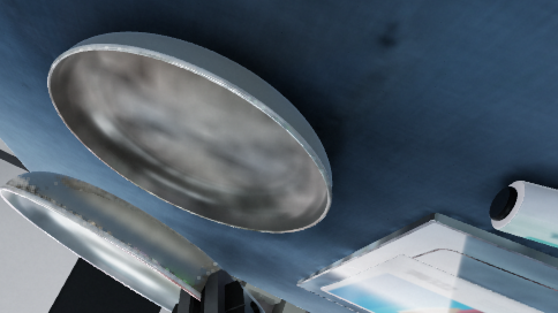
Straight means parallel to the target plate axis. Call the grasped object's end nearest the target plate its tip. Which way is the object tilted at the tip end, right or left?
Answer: Right
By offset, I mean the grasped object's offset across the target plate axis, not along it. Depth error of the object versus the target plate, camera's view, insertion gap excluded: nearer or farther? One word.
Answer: farther
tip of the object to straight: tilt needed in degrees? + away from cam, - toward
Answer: -2°
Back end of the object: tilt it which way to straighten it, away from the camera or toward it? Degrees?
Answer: Away from the camera, 2°
